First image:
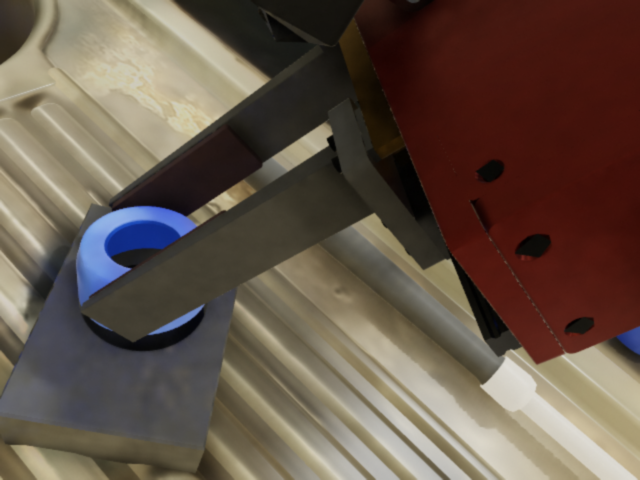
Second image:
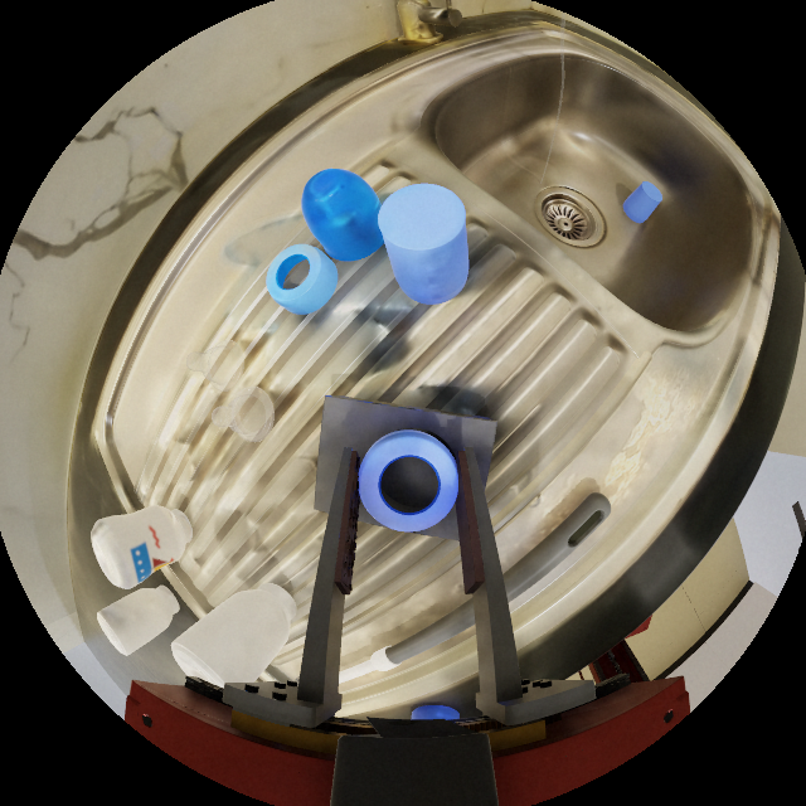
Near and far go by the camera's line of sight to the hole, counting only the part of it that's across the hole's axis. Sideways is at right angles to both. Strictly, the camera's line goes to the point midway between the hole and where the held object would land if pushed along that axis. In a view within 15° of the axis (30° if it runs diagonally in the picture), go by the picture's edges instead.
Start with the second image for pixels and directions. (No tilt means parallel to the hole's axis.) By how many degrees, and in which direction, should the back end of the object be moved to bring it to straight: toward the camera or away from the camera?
10°, away from the camera
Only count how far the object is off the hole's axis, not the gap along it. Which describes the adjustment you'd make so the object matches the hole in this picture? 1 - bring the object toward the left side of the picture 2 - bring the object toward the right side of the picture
2
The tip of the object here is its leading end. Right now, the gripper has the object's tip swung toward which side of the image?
Left
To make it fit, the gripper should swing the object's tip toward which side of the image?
Right
